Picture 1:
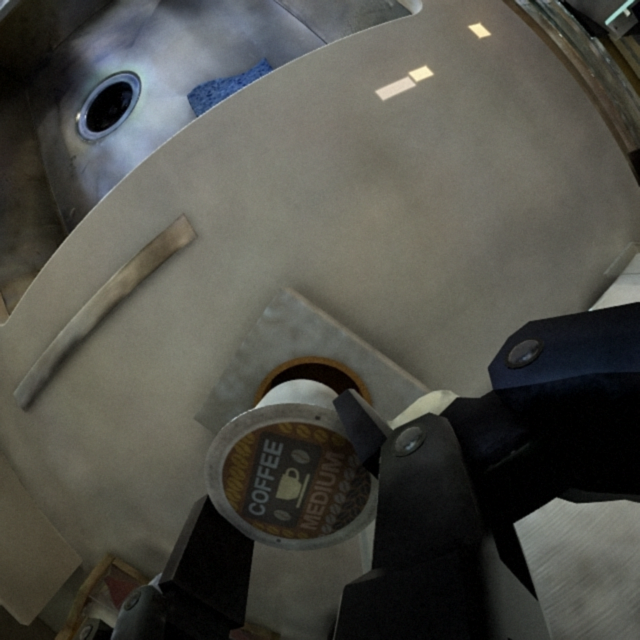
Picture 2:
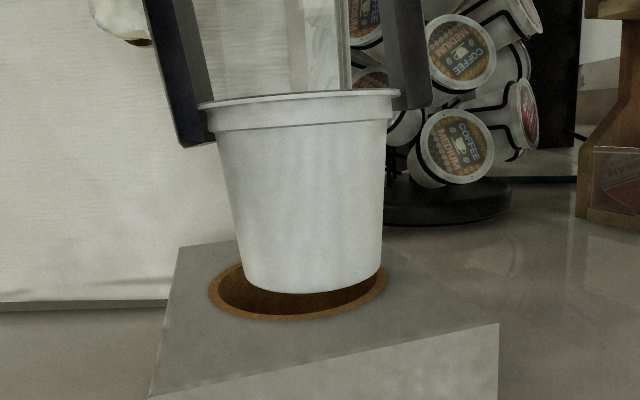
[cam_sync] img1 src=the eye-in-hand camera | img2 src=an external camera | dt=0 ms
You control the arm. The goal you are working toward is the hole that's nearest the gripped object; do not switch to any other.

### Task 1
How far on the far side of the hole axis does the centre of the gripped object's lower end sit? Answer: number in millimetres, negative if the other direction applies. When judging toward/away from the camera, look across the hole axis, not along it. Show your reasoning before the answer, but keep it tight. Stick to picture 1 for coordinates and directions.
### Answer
Picture 1: leading end at [302, 422], hole at [312, 414]
Picture 2: leading end at [312, 267], hole at [297, 277]
Let g be the gap along the axis, d the offset away from picture 1's camera, and s the offset to the right in picture 1
s ≈ -3.5 mm
In picture 1 it looks 3.5 mm out along the axis: 0.38 g + 0.92 d + 0.03 s = 3.5
In picture 2 it looks 2.3 mm out along the axis: 0.93 g + 0.23 d + 0.29 s = 2.3
Solving: g = 2.9 mm, d = 2.7 mm
Answer: 2.7
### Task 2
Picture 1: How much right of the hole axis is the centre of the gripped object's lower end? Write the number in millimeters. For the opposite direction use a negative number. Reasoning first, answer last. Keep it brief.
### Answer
Leading end at [302, 422], hole at [312, 414]
Gap along the axis ≈ 3.0 mm
Pushed straight in, it lands at [303, 419]
Its miss has a component of 8.6 px left
Scale that way ≈ 2.49 px/mm
Offset = 8.6 / 2.49 = 3.5 mm
Answer: -3.5
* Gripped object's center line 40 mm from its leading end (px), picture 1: [296, 479]
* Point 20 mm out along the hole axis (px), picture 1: [310, 436]
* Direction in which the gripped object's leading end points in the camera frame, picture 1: [-0.01, -0.10, 0.99]
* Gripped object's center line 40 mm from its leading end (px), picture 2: [300, 118]
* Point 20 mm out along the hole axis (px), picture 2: [292, 207]
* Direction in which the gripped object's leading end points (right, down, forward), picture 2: [0.07, 0.98, 0.18]
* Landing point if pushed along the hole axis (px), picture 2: [313, 277]
